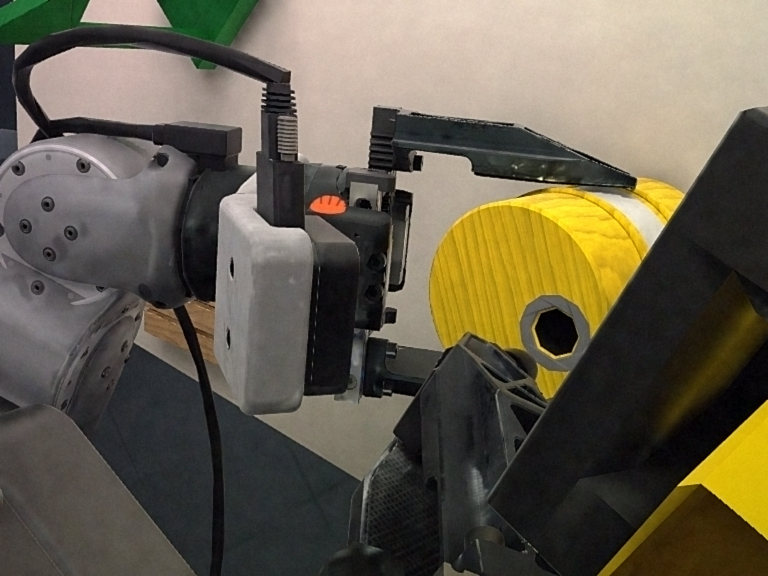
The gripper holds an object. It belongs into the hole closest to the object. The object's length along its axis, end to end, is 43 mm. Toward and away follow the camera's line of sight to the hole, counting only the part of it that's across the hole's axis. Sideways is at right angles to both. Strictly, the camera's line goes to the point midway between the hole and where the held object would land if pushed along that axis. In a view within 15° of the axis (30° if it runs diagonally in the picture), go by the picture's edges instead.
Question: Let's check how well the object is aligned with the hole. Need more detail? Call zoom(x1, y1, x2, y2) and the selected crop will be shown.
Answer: zoom(460, 260, 670, 470)
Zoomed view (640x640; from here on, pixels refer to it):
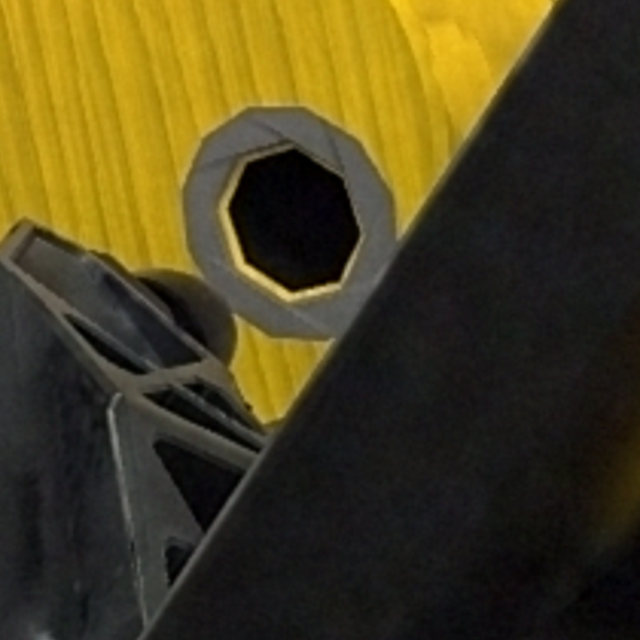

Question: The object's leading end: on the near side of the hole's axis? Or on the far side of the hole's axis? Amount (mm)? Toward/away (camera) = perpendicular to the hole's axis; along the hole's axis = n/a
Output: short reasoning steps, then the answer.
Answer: Leading end at (186, 328), hole at (287, 223)
Gap along the axis ≈ 29.8 mm
Pushed straight in, it lands at (358, 244)
Its miss has a component of 54.2 px to the near side
Scale that way ≈ 9.47 px/mm
Offset = 54.2 / 9.47 = 5.7 mm
Answer: Near side, 5.7 mm

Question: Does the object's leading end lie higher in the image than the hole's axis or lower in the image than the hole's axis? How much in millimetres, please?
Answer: Lower, 4.4 mm

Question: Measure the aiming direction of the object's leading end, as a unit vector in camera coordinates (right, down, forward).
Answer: [0.60, -0.15, 0.78]

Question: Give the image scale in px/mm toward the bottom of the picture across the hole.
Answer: 11.0
